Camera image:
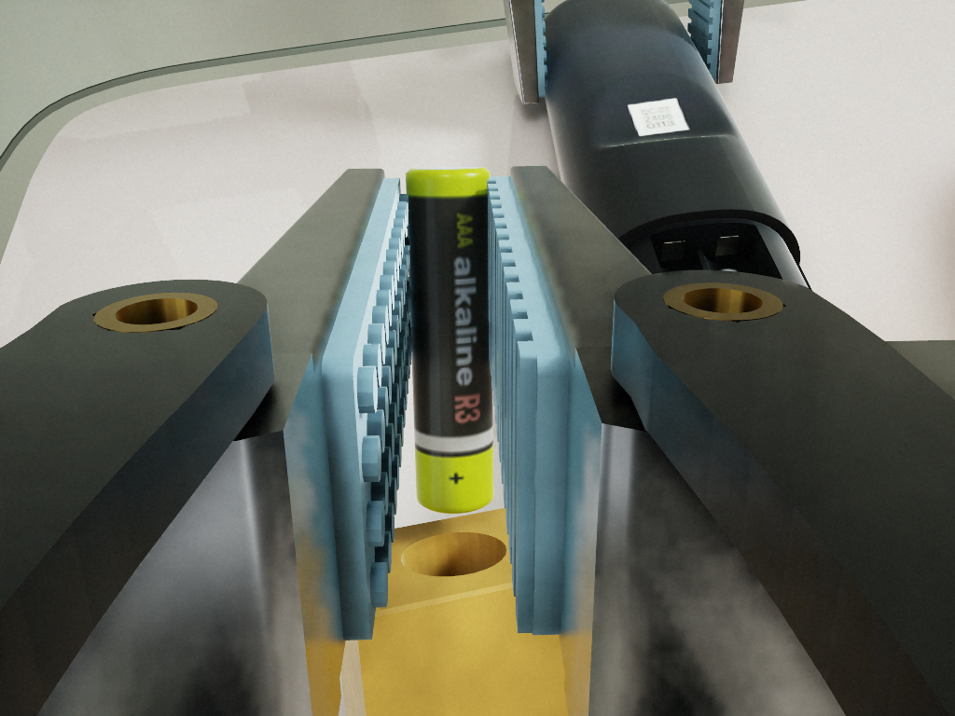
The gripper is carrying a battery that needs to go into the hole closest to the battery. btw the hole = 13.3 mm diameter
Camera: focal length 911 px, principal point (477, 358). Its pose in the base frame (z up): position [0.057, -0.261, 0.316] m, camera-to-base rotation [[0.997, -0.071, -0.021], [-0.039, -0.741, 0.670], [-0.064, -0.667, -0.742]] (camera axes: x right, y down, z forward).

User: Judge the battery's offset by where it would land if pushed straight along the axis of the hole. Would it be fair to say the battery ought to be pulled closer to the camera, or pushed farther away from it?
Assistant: pulled

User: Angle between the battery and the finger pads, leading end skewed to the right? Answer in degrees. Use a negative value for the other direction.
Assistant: 0

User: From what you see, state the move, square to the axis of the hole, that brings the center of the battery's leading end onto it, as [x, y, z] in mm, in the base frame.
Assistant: [-0.2, -6.2, 4.5]

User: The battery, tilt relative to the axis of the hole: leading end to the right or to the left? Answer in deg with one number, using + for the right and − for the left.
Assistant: -3

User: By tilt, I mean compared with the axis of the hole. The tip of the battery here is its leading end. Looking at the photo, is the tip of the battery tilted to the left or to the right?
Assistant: To the left.

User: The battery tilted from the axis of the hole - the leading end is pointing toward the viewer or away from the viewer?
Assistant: away

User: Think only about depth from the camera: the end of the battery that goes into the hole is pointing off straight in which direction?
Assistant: Away from the camera

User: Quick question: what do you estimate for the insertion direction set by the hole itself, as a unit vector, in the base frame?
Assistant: [0.00, -0.59, -0.81]
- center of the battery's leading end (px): (455, 507)
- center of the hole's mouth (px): (453, 553)
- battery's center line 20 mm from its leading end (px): (452, 361)
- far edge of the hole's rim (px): (452, 532)
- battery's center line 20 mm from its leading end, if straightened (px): (442, 360)
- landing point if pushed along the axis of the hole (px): (457, 529)
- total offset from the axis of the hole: 8 mm
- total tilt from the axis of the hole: 4°
